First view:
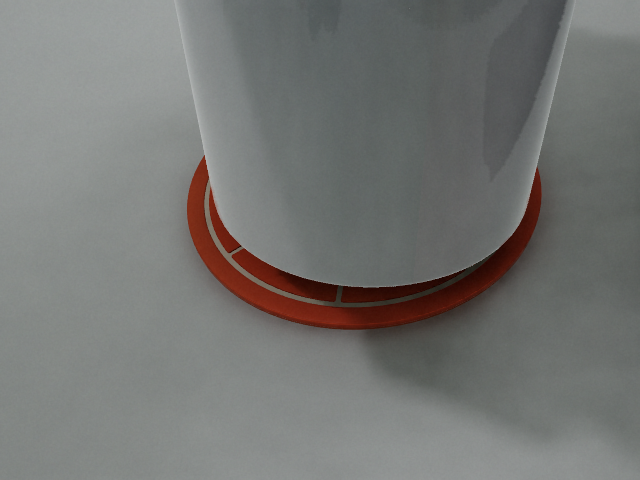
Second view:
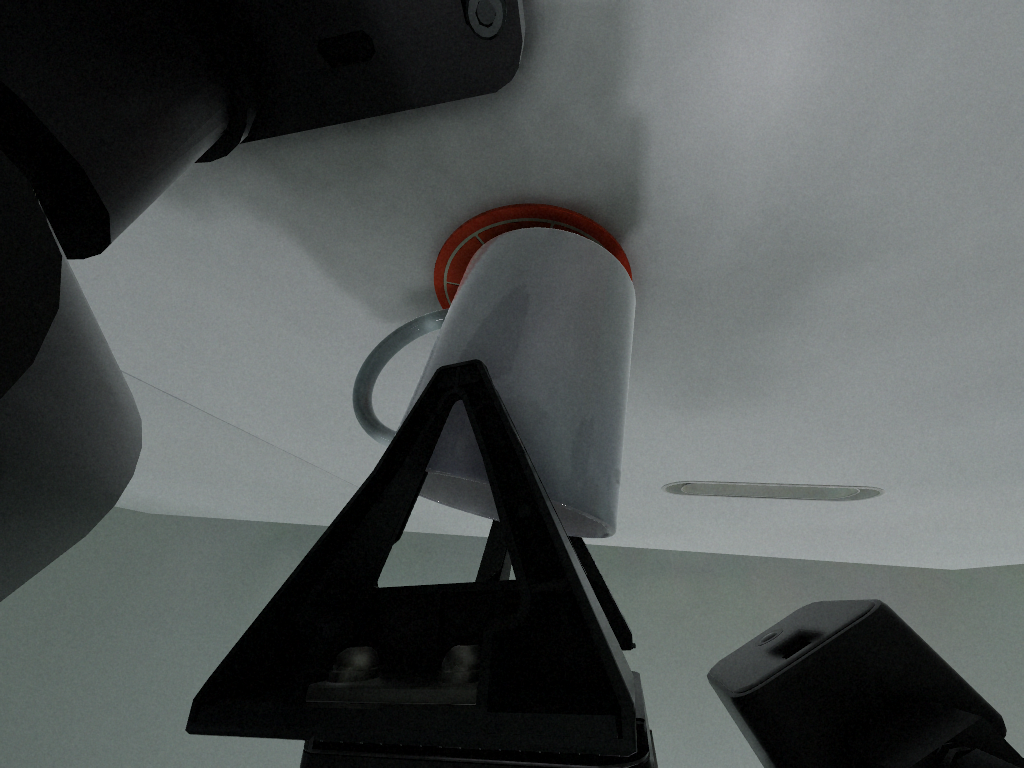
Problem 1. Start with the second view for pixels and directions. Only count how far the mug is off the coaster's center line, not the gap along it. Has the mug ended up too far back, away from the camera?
No
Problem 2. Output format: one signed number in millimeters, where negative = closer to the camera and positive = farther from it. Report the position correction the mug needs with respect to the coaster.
11.4
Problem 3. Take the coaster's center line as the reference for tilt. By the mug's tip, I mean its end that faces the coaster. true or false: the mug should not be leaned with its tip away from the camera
false
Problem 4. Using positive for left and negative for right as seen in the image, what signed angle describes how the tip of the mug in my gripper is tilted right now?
-9°
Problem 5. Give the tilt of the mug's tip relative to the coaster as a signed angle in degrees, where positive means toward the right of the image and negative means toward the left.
+9°
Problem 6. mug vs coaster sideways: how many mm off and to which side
8.3 mm, right
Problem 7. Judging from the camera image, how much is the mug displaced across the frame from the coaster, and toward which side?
8.3 mm toward the right
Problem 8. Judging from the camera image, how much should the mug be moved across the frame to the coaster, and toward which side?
8.3 mm toward the left
